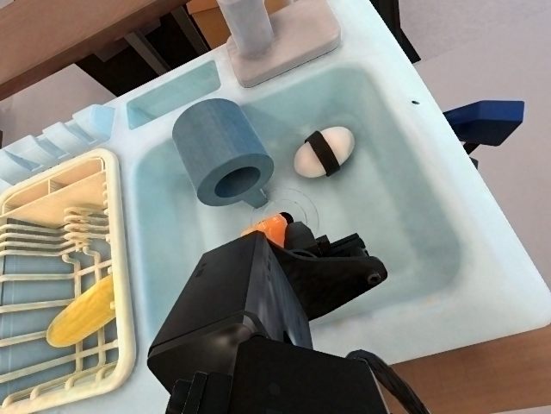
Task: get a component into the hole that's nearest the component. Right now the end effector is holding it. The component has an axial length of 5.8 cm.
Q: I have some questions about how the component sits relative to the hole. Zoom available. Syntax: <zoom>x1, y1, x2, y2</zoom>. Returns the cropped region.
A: <zoom>190, 150, 320, 280</zoom>
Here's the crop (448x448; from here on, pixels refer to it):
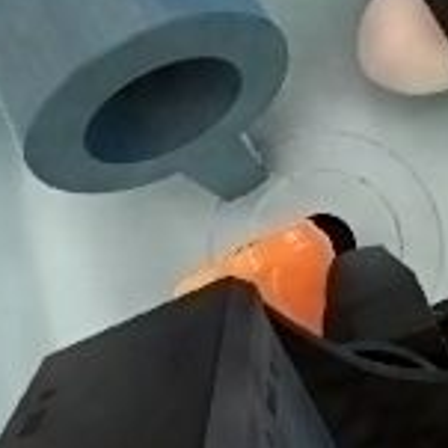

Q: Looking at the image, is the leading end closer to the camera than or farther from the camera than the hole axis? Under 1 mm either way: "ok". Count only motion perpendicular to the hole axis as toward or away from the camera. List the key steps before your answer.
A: Leading end at (240, 250), hole at (165, 113)
Gap along the axis ≈ 33.1 mm
Pushed straight in, it lands at (169, 116)
Its miss has a component of 4.9 px farther from the camera
Scale that way ≈ 2.38 px/mm
Offset = 4.9 / 2.38 = 2.1 mm
Final answer: farther

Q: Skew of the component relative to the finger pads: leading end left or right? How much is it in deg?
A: 4° left

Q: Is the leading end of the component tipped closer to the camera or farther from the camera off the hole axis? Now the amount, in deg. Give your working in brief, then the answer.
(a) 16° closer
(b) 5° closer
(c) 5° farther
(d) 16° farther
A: If it were straight, the component would be seen about 71° from end-on
It's seen about 87° from end-on
Its back end leans 87 - 71 = 16° farther from the camera, so its leading end points closer to the camera
Final answer: a
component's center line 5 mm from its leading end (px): (252, 273)
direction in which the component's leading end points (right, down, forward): [-0.47, -0.88, 0.07]
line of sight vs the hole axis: 61°
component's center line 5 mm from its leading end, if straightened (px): (251, 272)
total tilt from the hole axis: 16°
